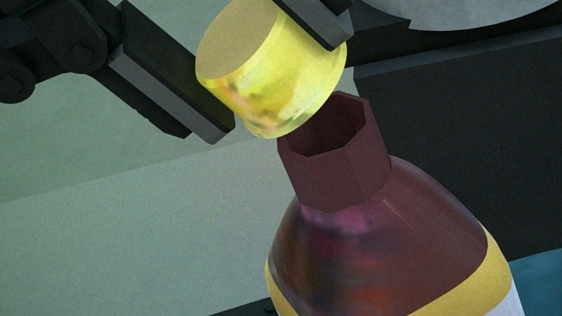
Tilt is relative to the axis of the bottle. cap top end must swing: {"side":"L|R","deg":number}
{"side":"R","deg":23}

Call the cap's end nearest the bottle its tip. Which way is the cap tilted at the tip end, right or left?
Right

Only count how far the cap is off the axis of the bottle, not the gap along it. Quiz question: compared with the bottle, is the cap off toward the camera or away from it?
Toward it
